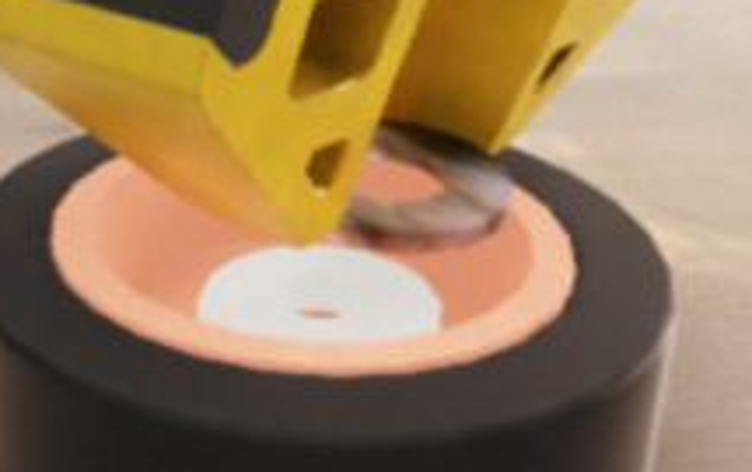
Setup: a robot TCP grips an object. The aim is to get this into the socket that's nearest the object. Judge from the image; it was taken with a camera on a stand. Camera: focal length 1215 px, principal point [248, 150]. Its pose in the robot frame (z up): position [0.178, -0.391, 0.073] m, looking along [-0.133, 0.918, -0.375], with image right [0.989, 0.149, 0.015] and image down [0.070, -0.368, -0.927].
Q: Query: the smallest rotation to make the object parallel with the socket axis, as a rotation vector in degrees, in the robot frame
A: [-3, -3, 0]
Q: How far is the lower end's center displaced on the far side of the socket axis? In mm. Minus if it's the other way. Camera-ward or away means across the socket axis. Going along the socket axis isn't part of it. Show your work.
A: Lower end at [383, 188], socket at [310, 223]
Gap along the axis ≈ 1.4 mm
Pushed straight in, it lands at [382, 200]
Its miss has a component of 26.7 px to the far side
Scale that way ≈ 4.14 px/mm
Offset = 26.7 / 4.14 = 6.4 mm
Answer: 6.4
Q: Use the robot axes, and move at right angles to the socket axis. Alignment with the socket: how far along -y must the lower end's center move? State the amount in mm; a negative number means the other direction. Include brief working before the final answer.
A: Move right ≈ -7.2 mm, along [1.00, 0.05, 0.00]
Move to the far side ≈ -6.4 mm, along [-0.05, 1.00, 0.00]
y: -7.2 × 0.05 + -6.4 × 1.0 = -6.8 mm
Answer: 6.8
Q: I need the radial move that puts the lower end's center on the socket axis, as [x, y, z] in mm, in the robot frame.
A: [-6.8, -6.8, 0.0]
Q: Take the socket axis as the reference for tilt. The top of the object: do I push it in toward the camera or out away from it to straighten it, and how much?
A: Out away from the camera, 4 degrees
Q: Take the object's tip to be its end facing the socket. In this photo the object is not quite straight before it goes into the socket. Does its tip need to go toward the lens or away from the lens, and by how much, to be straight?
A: Toward the lens, 4°
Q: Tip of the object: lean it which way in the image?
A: Right
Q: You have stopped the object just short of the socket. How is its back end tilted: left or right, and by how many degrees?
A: Right, 3°
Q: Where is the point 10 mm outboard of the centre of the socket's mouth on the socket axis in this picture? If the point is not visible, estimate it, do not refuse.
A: [313, 128]
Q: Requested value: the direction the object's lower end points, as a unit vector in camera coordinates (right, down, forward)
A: [-0.07, 0.90, 0.43]
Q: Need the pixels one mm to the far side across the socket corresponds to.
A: 4.3
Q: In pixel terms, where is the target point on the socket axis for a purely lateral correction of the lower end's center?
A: [310, 210]
